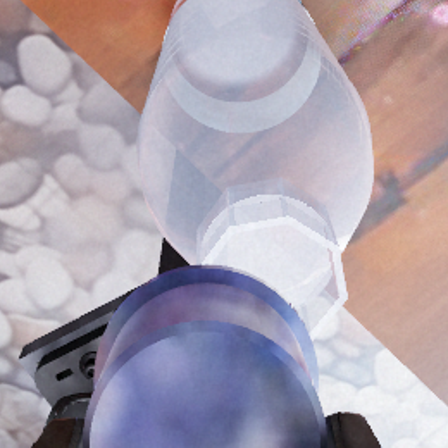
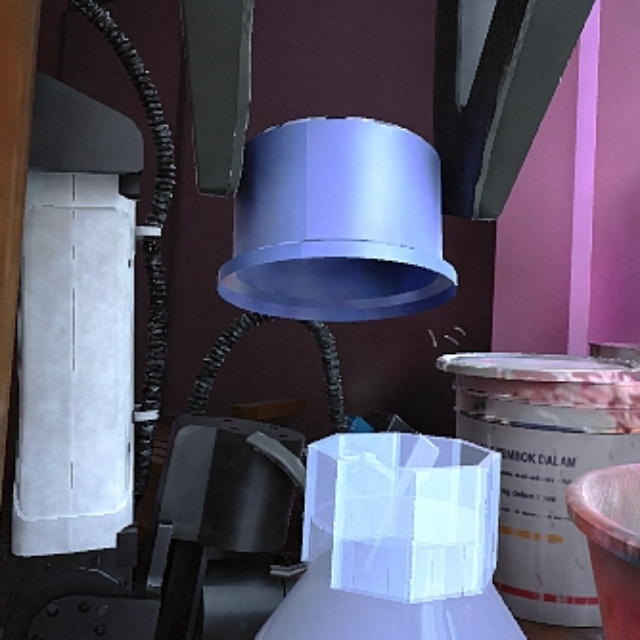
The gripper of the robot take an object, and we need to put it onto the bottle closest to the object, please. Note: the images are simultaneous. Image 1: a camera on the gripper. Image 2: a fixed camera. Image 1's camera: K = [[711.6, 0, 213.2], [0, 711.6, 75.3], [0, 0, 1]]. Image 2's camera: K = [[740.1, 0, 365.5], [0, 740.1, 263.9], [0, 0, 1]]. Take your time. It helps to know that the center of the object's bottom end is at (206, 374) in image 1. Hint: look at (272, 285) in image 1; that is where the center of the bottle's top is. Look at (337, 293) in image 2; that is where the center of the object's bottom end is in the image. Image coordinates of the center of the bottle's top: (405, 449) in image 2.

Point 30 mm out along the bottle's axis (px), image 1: (288, 407)
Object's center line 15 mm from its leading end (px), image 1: (205, 425)
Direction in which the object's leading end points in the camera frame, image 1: [0.00, -0.02, 1.00]
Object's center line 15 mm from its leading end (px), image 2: (338, 194)
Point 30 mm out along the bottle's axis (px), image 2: (416, 240)
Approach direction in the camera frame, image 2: [-0.05, 1.00, -0.05]
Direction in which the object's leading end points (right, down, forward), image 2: [0.01, 0.95, -0.30]
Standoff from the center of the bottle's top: 21.6 mm
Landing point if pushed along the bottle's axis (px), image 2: (329, 450)
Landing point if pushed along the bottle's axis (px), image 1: (208, 291)

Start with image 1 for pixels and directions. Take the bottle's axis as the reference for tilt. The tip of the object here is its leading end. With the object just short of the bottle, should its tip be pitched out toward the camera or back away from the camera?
Out toward the camera

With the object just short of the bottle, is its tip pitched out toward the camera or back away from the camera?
Back away from the camera

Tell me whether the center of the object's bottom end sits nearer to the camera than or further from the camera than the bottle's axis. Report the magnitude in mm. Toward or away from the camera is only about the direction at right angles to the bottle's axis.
0.7 mm further

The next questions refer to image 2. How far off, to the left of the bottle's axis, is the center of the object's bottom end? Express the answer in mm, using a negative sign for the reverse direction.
10.7

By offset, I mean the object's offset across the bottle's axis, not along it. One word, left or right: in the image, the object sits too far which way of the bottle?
left
